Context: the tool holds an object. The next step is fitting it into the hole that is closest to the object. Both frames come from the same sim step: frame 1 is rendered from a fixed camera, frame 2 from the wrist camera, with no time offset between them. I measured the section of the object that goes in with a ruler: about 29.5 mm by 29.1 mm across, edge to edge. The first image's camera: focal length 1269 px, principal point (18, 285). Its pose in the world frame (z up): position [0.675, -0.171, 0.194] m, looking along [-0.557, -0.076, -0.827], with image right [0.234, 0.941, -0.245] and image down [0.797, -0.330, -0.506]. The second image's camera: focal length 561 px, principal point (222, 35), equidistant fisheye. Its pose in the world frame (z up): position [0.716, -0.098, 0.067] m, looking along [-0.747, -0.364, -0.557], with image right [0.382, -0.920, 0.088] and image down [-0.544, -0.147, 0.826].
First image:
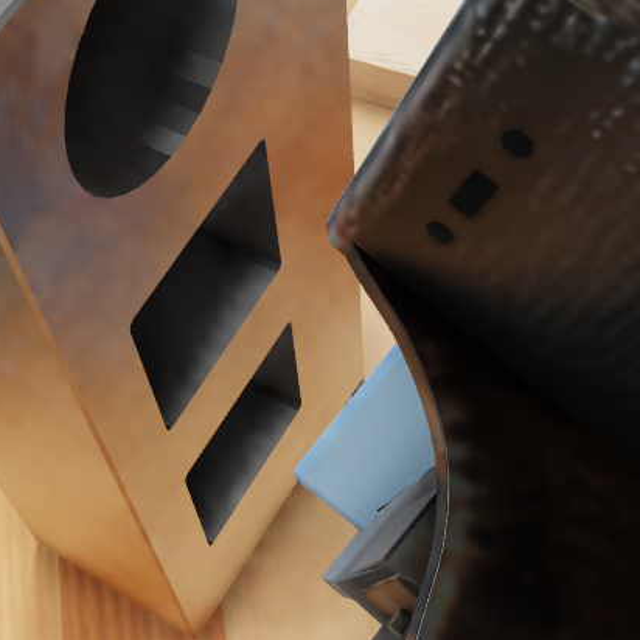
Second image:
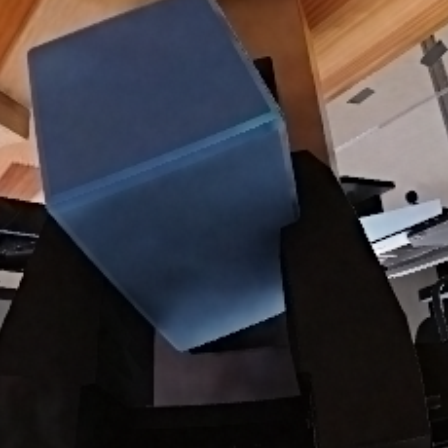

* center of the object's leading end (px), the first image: (370, 386)
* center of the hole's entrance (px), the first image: (213, 292)
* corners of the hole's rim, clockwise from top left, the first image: (264, 135), (282, 265), (167, 434), (128, 325)
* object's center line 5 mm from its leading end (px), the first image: (403, 411)
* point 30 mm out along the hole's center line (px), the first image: (421, 391)
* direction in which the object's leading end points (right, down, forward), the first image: [-0.74, -0.60, 0.31]
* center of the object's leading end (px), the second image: (222, 268)
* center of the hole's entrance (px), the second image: (243, 287)
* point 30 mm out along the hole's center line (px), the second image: (205, 271)
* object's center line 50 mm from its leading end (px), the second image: (156, 133)
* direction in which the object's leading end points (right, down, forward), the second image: [0.18, 0.71, 0.68]
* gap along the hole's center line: 24 mm
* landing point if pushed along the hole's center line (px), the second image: (250, 282)
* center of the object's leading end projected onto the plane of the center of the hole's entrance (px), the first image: (207, 306)

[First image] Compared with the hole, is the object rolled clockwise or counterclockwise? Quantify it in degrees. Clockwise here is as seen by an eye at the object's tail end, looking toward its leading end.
counterclockwise, 18°

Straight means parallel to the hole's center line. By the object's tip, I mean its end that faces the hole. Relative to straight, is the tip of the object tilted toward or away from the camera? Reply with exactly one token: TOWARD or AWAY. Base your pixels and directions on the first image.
TOWARD

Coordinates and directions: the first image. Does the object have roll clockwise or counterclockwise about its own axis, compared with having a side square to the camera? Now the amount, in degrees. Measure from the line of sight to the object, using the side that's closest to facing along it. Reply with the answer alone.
clockwise, 3°
